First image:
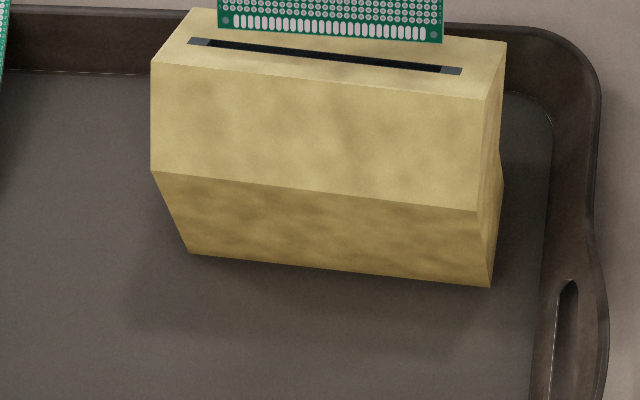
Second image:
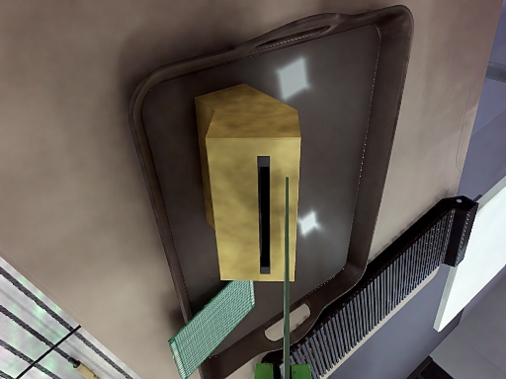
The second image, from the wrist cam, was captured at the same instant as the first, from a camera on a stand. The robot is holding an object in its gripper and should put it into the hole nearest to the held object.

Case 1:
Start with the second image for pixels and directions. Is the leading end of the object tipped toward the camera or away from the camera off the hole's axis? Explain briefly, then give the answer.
If it were straight, the object would be seen about 40° from end-on
It's seen about 42° from end-on
Its tail end leans 42 - 40 = 2° away from the camera, so its leading end points toward the camera
Final answer: toward
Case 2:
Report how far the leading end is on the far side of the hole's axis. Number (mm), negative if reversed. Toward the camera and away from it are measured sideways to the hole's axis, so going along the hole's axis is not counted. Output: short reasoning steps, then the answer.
The second image: leading end at [286, 229], hole at [264, 221]
The first image: leading end at [329, 35], hole at [323, 55]
Let g be the gap along the axis, d the offset away from the second image's camera, and s the offset to the right in the second image
s ≈ 14.1 mm
In the second image it looks 4.4 mm out along the axis: 0.62 g + 0.78 d - 0.04 s = 4.4
In the first image it looks 7.1 mm out along the axis: 0.93 g + 0.07 d - 0.37 s = 7.1
Solving: g = 13.6 mm, d = -4.4 mm
Final answer: -4.4
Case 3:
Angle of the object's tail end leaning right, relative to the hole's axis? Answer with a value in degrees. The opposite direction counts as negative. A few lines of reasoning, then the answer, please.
Leading end at [286, 229]
50 mm back along its center line: [285, 293]
If it were straight, that would be at [288, 291]
The difference has a component of 2.5 px left
At about 1.93 px/mm, that's 2.5 / 1.93 = 1.3 mm
Its tail end leans asin(1.3 / 50) = 1° that way, so its leading end points right
Final answer: -1
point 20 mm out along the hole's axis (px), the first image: [325, 3]
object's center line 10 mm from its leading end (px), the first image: [329, 8]
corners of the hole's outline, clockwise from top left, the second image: [258, 166], [269, 166], [269, 267], [260, 266]
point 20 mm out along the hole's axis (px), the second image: [263, 241]
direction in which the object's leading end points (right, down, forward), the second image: [0.07, -0.59, 0.81]
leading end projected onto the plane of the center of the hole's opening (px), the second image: [285, 216]
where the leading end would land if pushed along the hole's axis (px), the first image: [327, 71]
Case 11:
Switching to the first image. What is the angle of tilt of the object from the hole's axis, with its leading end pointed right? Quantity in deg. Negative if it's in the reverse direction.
2
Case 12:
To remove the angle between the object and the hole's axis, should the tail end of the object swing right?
yes
